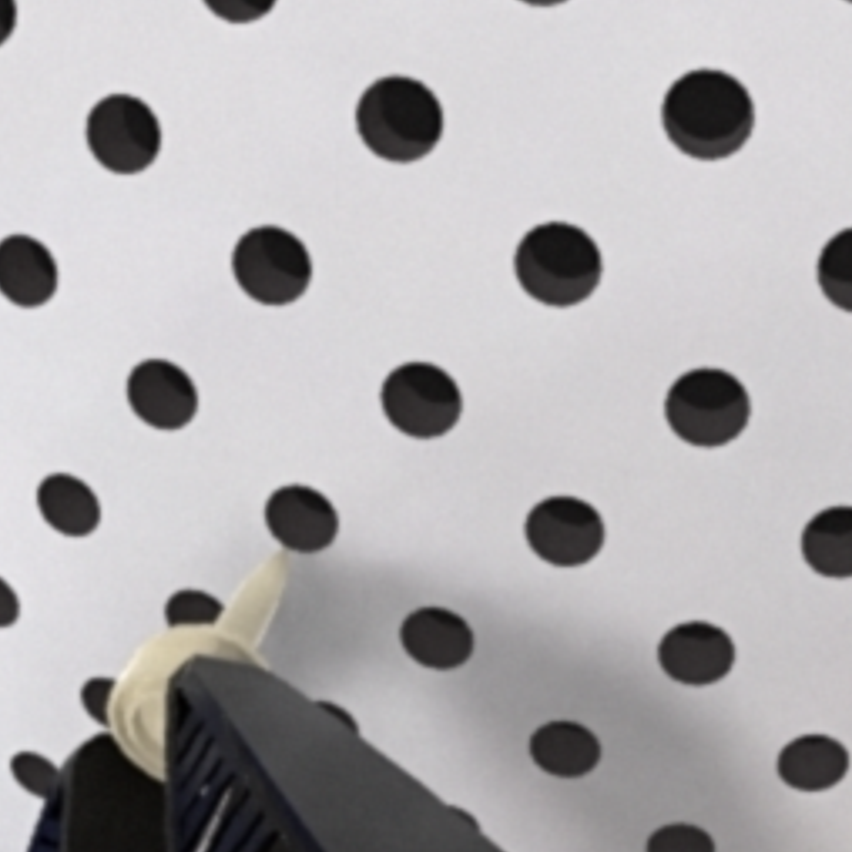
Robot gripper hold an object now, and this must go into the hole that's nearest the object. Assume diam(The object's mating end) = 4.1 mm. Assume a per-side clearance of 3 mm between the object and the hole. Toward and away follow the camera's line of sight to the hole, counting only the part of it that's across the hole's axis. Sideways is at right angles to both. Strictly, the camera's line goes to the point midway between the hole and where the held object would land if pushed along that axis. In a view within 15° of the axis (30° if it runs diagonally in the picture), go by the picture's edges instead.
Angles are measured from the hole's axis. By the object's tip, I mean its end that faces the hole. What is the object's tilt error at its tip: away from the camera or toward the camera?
The tip is off by 3° toward the camera.
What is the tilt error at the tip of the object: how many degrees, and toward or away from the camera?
3° toward the camera
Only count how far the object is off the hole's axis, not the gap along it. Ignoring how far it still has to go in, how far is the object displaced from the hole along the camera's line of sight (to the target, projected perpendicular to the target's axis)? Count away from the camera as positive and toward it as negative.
+3 mm
